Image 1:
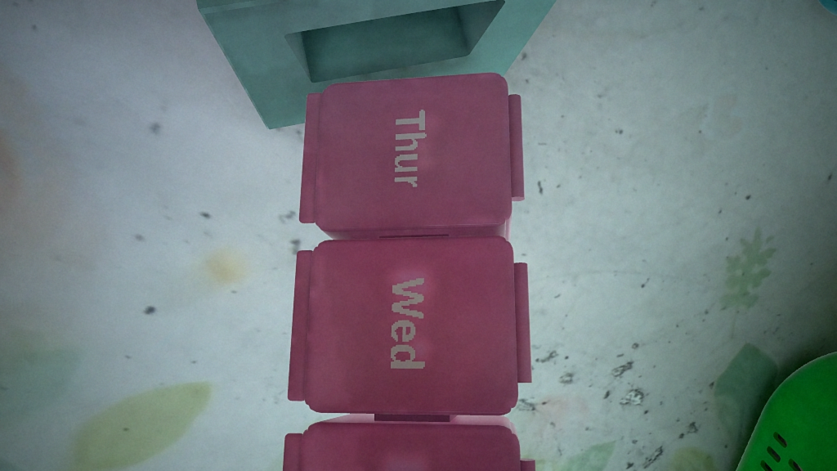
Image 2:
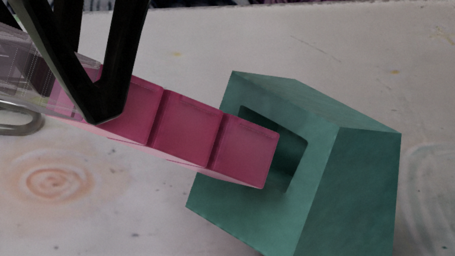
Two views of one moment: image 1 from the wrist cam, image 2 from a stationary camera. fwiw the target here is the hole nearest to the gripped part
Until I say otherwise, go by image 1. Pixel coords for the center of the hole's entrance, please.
(394, 45)

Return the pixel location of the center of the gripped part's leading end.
(420, 105)

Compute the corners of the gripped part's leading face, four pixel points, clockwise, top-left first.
(322, 81), (505, 68), (504, 126), (354, 134)

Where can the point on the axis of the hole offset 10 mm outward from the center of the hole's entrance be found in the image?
(405, 95)

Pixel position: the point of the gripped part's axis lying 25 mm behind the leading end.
(420, 230)

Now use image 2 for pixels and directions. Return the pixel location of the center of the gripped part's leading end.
(248, 157)

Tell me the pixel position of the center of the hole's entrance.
(264, 149)

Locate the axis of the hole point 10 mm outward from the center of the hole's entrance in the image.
(248, 147)

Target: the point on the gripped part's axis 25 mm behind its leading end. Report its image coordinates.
(200, 138)

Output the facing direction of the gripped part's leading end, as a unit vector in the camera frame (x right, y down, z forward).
[0.74, 0.30, 0.60]

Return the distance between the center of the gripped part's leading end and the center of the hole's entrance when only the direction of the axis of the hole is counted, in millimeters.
12 mm

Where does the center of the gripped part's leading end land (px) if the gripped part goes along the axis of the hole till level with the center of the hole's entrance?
(267, 158)

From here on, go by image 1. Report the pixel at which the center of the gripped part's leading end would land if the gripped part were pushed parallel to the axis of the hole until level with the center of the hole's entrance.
(407, 49)

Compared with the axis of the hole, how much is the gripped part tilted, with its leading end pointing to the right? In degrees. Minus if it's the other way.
+12

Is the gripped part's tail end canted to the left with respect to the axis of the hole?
yes

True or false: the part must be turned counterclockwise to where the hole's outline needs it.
False

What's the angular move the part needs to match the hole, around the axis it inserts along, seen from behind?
14 degrees clockwise

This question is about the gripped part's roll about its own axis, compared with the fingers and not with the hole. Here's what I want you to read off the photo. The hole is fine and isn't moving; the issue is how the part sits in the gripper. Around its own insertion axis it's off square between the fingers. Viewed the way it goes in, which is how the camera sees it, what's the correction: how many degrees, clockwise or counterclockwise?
9 degrees clockwise

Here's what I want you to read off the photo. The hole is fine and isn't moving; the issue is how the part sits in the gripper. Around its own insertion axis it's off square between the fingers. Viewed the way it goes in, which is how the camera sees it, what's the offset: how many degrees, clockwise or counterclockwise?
9 degrees counterclockwise

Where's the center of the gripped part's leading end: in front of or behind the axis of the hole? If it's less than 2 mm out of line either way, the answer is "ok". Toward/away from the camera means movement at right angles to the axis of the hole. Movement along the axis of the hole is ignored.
behind

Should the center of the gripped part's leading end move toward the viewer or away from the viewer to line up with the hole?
toward

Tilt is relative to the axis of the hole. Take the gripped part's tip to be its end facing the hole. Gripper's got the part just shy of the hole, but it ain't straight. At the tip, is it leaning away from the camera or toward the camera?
Away

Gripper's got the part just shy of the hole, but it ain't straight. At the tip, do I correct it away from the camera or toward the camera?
Toward

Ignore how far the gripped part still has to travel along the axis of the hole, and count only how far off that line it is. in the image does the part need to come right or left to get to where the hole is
left

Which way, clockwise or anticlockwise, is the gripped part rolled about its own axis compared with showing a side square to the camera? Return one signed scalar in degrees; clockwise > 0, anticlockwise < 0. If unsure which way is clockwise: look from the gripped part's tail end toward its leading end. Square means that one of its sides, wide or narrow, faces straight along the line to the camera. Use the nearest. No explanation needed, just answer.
-8

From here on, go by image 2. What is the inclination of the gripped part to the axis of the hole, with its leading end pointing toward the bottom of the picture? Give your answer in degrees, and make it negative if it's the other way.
+13

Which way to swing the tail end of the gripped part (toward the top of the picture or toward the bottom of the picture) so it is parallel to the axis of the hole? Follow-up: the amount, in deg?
down, 13°

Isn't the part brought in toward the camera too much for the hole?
Yes

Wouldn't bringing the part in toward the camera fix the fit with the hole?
No
